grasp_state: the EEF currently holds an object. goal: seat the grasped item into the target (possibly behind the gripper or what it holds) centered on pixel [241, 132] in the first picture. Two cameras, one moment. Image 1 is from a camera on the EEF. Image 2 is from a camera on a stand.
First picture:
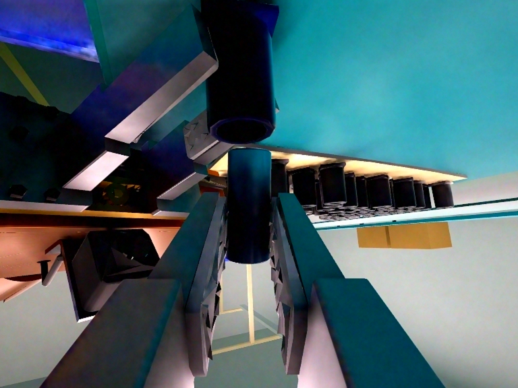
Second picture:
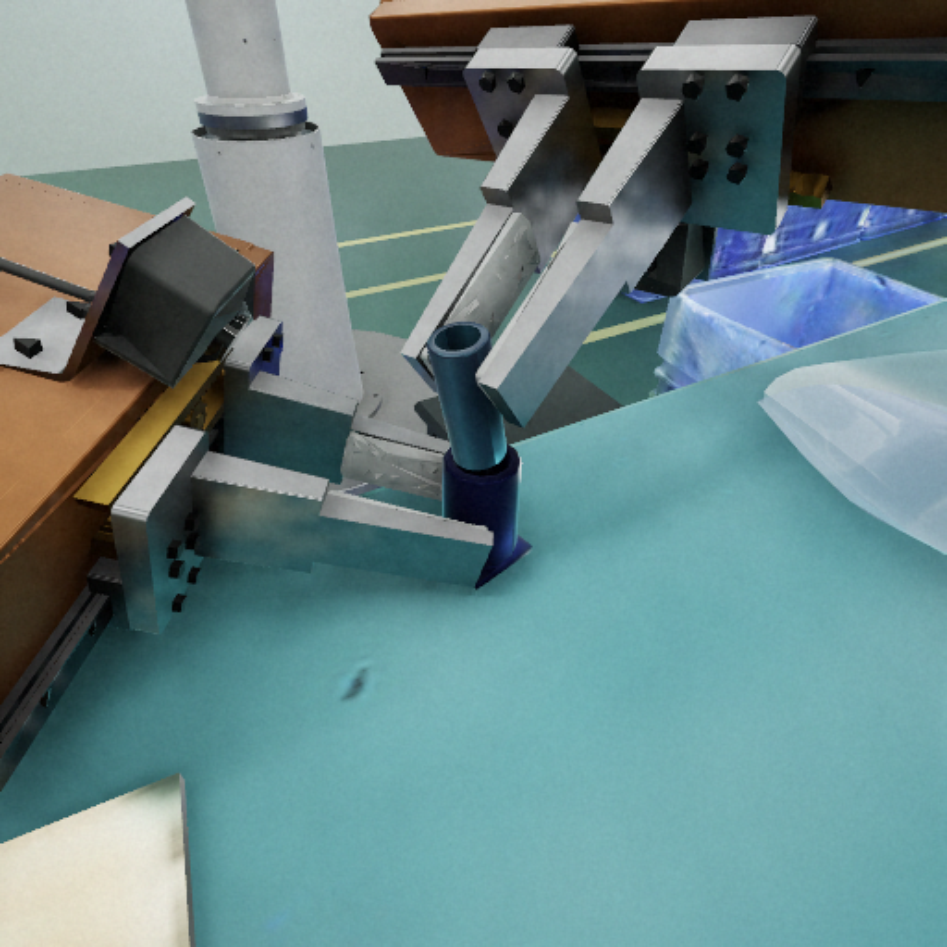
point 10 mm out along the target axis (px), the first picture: [243, 166]

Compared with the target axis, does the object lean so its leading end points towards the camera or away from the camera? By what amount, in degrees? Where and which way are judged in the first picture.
towards, 9.9 degrees

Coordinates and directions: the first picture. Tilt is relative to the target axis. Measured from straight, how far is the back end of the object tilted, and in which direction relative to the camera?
9.9°, away from the camera
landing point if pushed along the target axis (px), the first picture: [249, 136]

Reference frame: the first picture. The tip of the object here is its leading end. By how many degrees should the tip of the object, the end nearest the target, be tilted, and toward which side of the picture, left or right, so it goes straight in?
3.4° to the left

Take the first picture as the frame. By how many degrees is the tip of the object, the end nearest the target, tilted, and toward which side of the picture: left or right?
3.4° to the right
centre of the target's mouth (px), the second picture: [481, 457]
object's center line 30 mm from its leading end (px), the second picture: [458, 341]
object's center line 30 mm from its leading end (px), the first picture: [248, 255]
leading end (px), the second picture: [479, 452]
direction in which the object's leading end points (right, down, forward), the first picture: [0.01, -1.00, 0.00]

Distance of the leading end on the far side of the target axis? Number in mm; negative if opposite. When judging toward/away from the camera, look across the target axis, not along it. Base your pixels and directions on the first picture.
3.3

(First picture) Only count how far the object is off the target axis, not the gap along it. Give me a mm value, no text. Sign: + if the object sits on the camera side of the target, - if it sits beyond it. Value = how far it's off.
-3.3
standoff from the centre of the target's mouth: 4.5 mm

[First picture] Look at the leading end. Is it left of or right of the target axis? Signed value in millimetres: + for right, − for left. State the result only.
2.0
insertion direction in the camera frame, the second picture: [-0.01, 0.77, 0.64]
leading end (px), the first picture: [249, 151]
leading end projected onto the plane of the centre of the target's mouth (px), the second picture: [479, 467]
